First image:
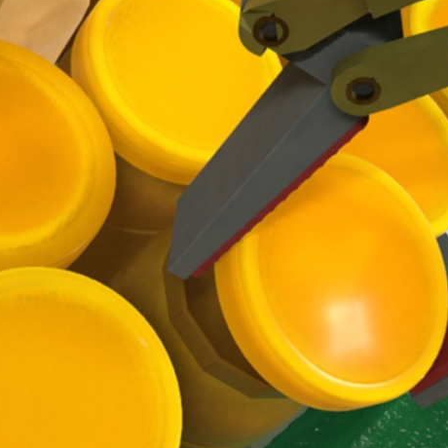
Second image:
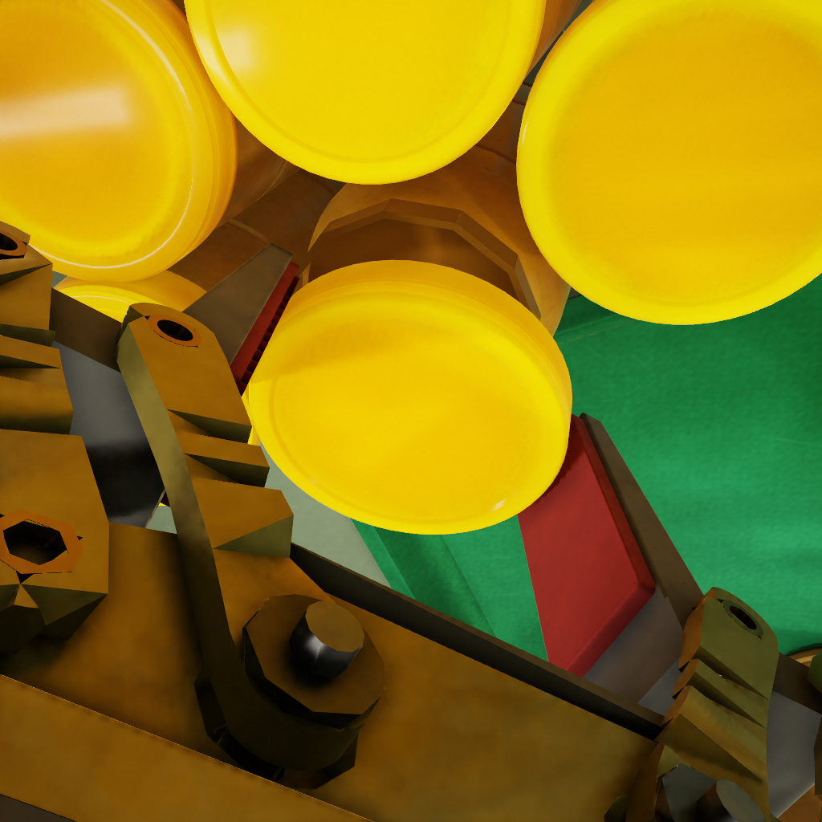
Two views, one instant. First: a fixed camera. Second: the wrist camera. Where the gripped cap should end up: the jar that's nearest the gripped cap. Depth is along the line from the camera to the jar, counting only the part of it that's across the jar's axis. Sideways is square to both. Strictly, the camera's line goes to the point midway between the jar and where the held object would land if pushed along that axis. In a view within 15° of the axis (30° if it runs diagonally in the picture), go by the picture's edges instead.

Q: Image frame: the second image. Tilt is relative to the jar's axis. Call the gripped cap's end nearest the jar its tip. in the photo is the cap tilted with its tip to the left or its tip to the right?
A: left
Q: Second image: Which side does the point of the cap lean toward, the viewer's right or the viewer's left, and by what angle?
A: The viewer's left, 4°
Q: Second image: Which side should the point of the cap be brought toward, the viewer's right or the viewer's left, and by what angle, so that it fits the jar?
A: The viewer's right, 4°
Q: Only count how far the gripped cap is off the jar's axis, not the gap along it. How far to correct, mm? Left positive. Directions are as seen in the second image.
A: 5.6 mm
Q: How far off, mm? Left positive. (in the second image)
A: -5.6 mm
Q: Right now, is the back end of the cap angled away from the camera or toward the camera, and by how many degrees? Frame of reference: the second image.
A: Away from the camera, 7 degrees
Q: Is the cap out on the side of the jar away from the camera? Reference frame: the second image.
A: Yes
